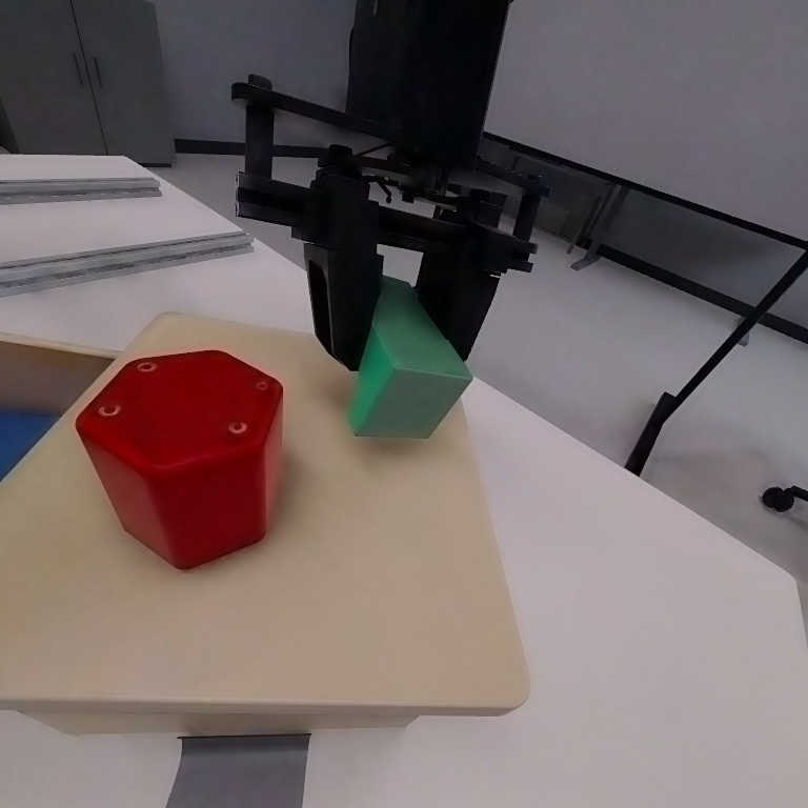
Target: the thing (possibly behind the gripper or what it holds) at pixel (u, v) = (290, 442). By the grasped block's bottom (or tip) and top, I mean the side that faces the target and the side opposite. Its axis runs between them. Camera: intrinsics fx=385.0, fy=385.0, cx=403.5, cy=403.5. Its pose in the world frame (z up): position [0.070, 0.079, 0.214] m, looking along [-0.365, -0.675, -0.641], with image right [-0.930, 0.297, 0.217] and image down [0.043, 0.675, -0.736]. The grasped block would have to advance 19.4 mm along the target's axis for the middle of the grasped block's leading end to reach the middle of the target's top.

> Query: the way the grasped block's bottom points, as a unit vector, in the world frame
[0.22, -0.03, -0.98]

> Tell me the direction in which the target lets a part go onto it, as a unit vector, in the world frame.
[0.00, 0.00, -1.00]

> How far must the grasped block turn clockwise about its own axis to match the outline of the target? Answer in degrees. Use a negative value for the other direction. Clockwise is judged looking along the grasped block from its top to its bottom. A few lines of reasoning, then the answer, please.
Across its bottom, its midline runs from [332, 375] to [400, 384]
Matched to the target, that would run from [331, 367] to [403, 392]
So it's rolled about 20° counterclockwise
Final answer: 20

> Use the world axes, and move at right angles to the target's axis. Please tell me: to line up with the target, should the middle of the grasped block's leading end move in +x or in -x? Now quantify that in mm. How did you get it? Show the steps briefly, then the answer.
Move right ≈ -25.6 mm, along [-0.97, 0.25, 0.00]
Move away from the camera ≈ -18.4 mm, along [-0.25, -0.97, 0.00]
x: -25.6 × -0.97 + -18.4 × -0.25 = 29.4 mm
Final answer: 29.4 mm +x

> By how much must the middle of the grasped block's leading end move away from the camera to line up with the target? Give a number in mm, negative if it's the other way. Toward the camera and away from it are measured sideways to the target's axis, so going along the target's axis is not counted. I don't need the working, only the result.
-18.4

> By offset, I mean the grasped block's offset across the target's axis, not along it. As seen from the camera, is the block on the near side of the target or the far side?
far

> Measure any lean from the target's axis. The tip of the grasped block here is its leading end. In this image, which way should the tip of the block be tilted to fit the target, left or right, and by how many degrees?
Right, 13 degrees

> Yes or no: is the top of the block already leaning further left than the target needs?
no

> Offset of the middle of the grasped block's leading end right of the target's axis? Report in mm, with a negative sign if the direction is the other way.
25.6

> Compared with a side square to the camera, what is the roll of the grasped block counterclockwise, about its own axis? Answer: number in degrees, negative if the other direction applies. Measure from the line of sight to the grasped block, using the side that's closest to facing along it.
33

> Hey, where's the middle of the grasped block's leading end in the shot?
[368, 380]

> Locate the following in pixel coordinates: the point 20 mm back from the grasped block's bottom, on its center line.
[389, 338]

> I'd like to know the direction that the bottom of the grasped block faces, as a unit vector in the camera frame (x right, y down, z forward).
[-0.42, 0.71, 0.57]

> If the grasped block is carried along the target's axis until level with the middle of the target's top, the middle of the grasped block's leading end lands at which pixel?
[361, 416]

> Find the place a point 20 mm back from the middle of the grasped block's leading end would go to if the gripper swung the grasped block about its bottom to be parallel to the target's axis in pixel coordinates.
[377, 335]
